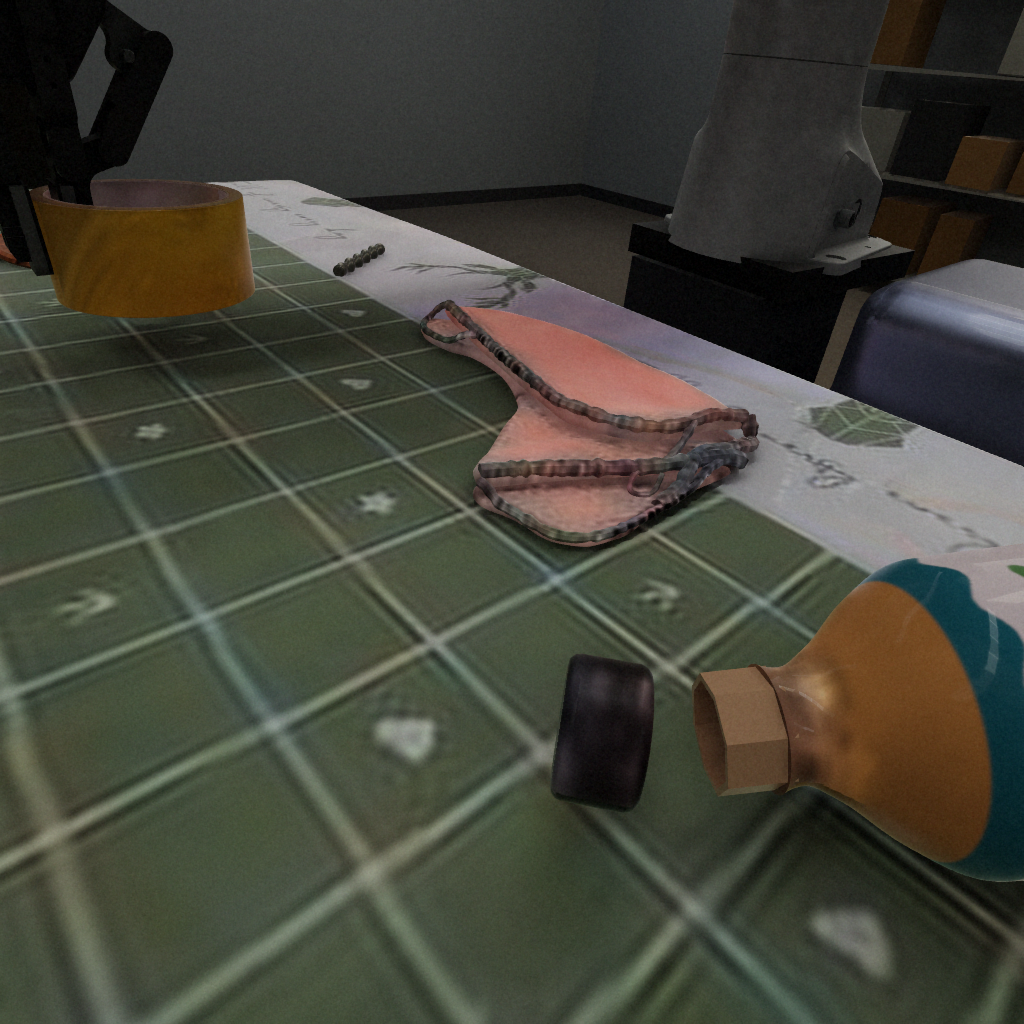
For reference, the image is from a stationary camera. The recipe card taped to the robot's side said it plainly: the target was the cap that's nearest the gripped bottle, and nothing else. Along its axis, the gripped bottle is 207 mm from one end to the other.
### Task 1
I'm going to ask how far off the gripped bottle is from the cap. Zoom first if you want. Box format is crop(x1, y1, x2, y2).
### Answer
crop(490, 430, 990, 930)
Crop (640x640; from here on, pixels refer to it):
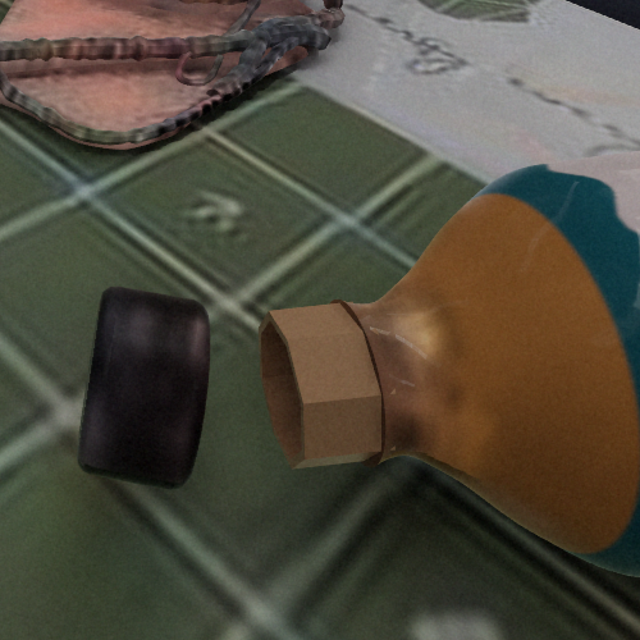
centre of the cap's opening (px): (194, 393)
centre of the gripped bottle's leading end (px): (279, 389)
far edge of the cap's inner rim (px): (184, 390)
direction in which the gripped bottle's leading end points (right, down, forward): [-0.99, 0.10, 0.00]
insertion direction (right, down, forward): [-0.98, -0.15, 0.10]
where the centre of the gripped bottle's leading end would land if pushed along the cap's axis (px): (197, 373)
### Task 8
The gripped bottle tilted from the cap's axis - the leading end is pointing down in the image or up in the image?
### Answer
down
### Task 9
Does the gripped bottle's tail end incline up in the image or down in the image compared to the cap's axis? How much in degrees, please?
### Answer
up, 16 degrees
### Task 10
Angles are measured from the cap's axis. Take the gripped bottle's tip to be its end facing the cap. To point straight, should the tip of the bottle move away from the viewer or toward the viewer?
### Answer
away
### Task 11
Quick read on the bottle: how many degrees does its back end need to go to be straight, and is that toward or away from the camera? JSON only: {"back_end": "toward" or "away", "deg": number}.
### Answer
{"back_end": "toward", "deg": 2}
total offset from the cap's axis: 0.0032 m
